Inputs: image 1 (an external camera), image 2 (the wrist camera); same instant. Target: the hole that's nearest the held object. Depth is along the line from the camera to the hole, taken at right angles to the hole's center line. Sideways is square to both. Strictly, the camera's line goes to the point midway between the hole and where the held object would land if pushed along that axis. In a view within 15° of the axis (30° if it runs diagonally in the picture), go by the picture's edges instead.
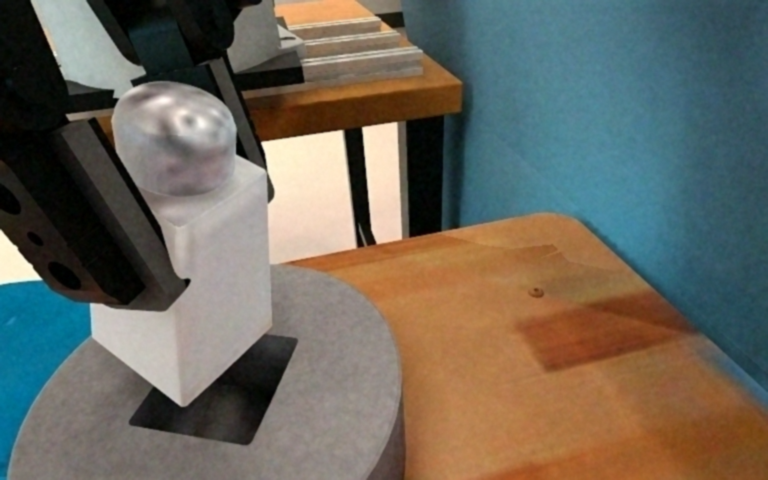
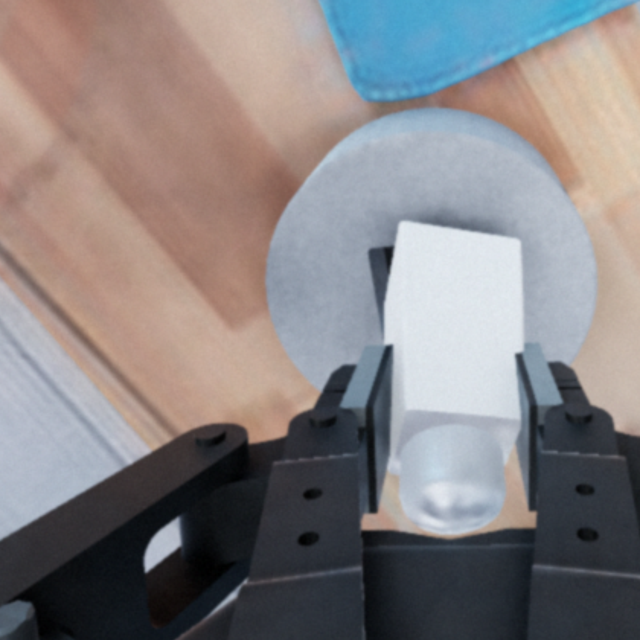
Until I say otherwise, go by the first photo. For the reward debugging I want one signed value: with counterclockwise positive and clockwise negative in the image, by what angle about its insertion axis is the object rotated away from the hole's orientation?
-17.8°
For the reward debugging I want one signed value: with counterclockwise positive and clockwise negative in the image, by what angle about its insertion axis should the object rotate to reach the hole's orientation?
17.8°
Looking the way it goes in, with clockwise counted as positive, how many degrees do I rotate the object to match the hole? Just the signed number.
-17.8
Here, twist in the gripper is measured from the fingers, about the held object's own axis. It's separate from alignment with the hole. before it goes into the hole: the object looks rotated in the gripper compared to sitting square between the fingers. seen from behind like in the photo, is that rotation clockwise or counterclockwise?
clockwise
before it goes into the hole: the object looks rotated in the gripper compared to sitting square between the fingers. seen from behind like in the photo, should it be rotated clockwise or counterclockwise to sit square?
counterclockwise
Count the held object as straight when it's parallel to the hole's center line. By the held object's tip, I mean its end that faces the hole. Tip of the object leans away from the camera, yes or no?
Yes
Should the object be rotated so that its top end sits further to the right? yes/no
no
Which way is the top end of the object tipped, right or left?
It's tipped right.
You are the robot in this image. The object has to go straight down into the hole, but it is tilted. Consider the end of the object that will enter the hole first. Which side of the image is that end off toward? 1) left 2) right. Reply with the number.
1
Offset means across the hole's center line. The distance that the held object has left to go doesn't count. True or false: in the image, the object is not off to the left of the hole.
False
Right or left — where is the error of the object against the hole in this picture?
Left
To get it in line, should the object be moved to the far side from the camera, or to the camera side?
To the camera side, 13 mm.
